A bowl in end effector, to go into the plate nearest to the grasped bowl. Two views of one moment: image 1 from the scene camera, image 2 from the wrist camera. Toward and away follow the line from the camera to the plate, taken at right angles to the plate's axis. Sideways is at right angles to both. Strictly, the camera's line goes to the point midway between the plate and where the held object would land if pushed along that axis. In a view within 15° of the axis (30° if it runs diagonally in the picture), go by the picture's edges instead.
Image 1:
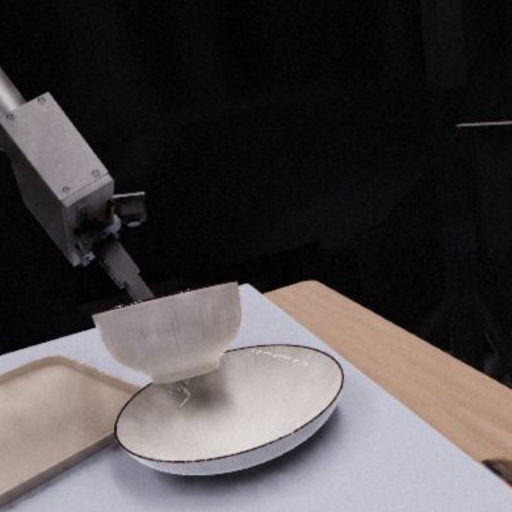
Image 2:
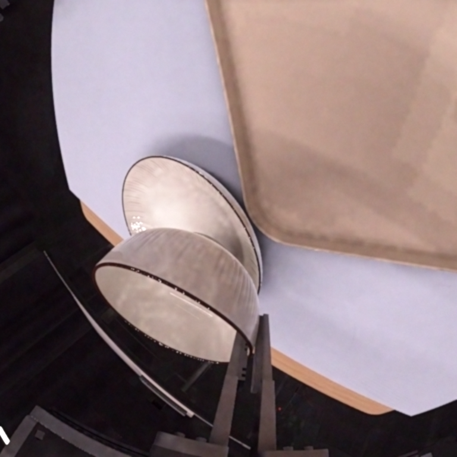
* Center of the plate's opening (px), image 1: [229, 393]
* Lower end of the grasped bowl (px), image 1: [186, 374]
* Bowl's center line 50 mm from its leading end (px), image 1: [170, 314]
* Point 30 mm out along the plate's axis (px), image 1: [219, 358]
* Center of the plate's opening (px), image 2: [176, 247]
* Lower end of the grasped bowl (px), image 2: [202, 257]
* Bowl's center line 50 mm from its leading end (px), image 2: [174, 308]
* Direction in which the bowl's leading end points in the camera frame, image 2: [0.32, -0.63, 0.71]
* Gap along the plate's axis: 10.1 mm
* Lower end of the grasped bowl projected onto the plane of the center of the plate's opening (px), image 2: [210, 250]
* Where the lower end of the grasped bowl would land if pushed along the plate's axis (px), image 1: [190, 385]
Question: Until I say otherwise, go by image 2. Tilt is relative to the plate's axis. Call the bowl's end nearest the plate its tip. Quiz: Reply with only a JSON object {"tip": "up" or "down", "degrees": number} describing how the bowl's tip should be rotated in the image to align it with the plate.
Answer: {"tip": "down", "degrees": 15.4}
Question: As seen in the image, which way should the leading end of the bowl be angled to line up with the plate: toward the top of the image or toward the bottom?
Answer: bottom
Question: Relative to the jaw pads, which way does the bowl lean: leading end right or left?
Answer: Right
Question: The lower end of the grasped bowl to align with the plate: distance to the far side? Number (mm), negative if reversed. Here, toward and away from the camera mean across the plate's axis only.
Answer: 39.9
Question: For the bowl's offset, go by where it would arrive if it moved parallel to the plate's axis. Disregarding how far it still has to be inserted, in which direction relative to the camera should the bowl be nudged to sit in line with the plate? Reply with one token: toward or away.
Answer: away
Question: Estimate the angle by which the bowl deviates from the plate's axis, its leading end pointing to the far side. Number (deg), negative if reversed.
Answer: 4.9
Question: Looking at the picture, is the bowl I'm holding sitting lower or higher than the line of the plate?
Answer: lower
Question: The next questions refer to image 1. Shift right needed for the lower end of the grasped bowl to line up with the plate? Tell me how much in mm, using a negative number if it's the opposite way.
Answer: 27.6
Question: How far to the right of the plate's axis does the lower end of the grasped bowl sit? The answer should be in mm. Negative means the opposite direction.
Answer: -27.6
